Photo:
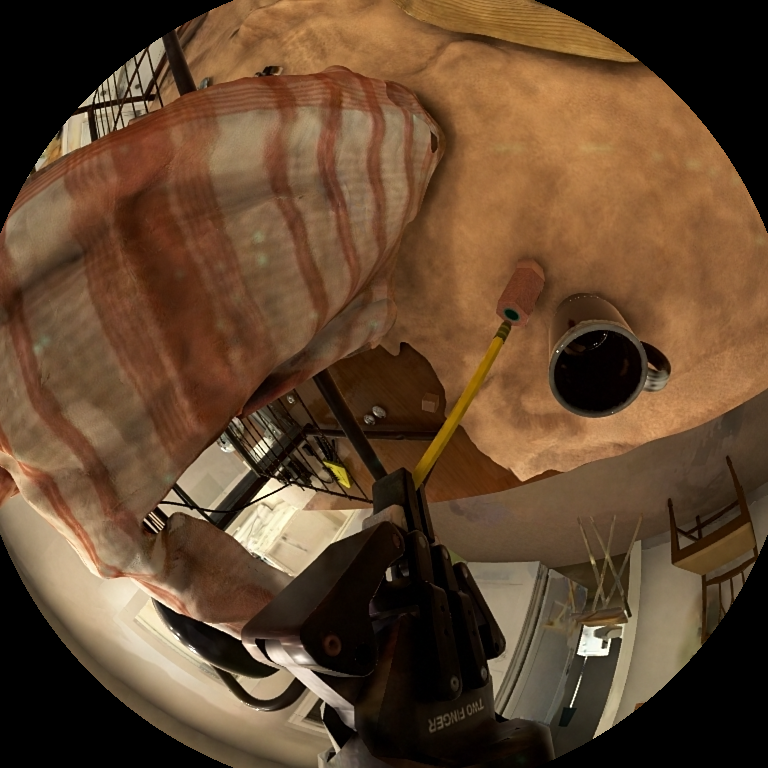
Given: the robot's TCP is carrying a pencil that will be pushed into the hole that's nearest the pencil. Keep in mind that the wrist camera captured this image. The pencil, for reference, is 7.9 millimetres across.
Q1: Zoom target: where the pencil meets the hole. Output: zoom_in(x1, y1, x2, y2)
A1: zoom_in(460, 280, 560, 380)
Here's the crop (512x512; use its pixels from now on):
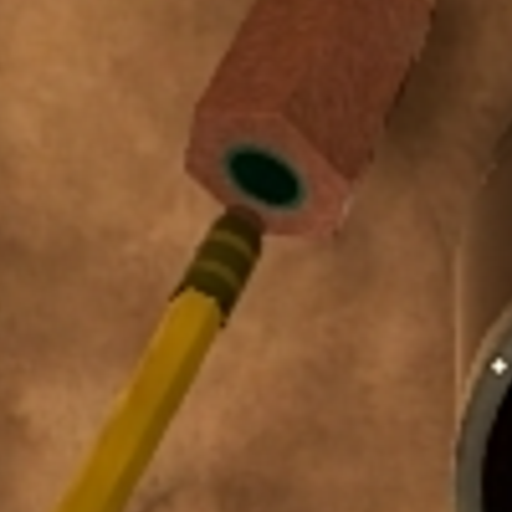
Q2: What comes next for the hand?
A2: Tilt the pencil's rear end 9 degrees farther from the camera, pivoting on its leading end. Shift the pencil 3.2 mm farther from the camera. Then push it straight in.
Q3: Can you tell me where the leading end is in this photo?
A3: (246, 219)
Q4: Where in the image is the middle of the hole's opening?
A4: (264, 178)
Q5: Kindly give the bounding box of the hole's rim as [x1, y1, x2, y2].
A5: [230, 151, 298, 204]
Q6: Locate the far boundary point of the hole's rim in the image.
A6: (254, 196)
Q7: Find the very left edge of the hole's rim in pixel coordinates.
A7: (232, 159)
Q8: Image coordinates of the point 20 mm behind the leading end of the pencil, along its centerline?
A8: (192, 322)
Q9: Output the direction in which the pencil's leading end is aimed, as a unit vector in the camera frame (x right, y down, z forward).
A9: [0.57, -0.76, 0.32]
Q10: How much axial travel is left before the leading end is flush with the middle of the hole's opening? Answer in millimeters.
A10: 9.8 mm
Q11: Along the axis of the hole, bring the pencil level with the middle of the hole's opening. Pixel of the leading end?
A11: (273, 167)
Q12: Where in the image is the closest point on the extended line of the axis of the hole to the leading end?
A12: (237, 229)
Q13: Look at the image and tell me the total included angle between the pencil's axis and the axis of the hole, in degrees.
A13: 9
